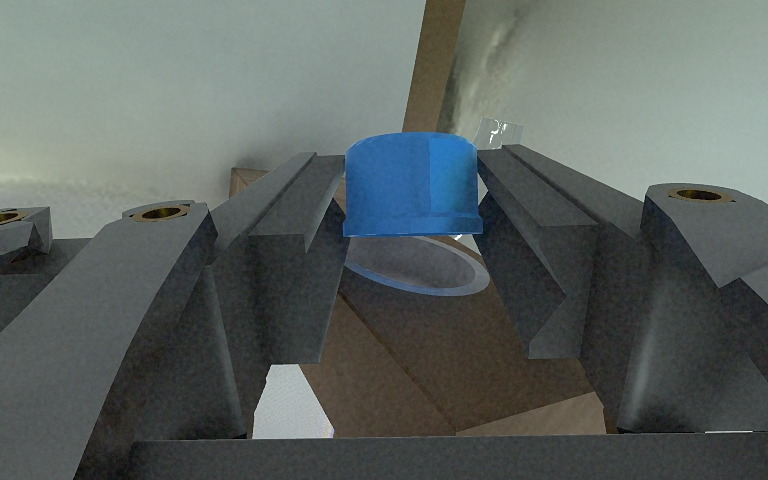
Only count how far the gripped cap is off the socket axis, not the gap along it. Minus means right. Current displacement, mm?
0.6 mm

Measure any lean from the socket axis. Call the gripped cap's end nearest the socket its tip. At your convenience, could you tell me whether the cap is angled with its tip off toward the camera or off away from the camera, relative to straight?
Toward

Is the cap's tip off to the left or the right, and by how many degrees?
The right, 15°

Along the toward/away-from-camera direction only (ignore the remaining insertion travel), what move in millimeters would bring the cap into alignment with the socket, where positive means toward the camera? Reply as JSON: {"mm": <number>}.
{"mm": -15.1}

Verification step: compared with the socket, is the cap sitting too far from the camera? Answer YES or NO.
NO

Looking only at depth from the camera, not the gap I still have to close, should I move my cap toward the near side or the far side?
Toward the far side.
